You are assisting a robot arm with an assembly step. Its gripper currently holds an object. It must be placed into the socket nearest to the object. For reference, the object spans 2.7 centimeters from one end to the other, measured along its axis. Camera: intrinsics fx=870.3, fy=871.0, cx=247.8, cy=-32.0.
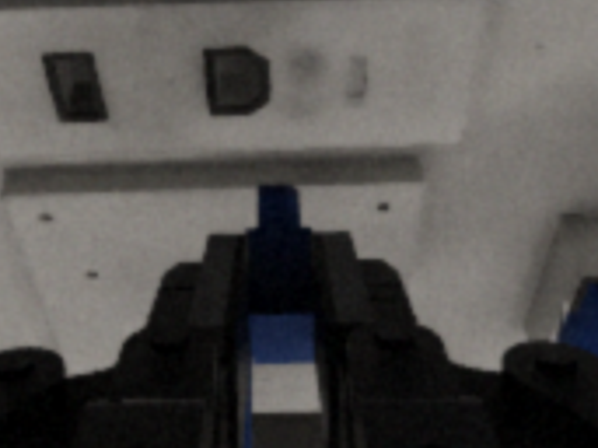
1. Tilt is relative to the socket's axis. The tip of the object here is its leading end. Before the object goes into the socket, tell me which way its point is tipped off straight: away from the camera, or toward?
Toward
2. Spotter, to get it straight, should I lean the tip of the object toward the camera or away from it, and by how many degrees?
Away from the camera, 4°
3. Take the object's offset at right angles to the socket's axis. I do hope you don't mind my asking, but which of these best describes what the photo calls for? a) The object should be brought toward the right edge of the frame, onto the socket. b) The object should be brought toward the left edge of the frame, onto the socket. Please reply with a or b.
b
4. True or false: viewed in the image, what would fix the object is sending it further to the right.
False
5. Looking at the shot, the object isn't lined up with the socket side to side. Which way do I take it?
Left
